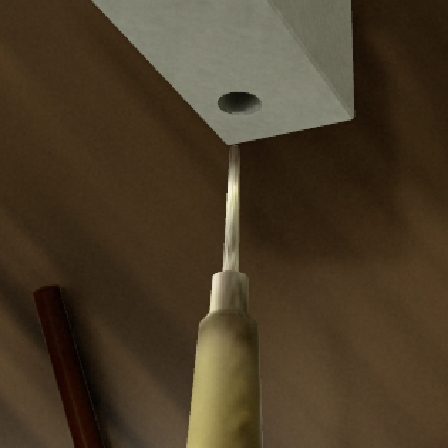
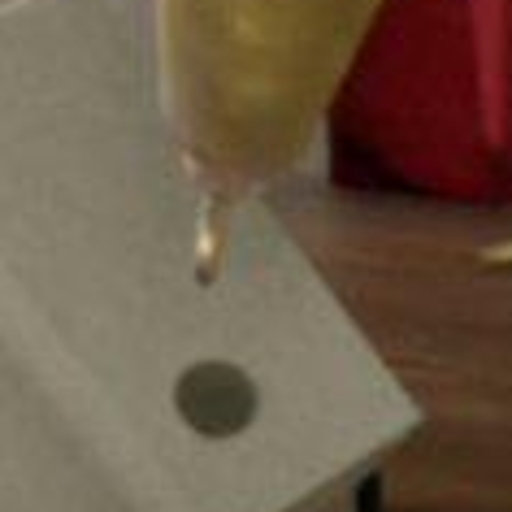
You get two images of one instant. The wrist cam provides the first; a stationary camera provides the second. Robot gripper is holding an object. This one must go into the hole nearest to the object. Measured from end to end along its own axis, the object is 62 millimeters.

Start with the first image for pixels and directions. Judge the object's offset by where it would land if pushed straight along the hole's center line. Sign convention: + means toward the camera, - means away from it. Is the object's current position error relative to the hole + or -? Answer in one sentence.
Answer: The error is +.
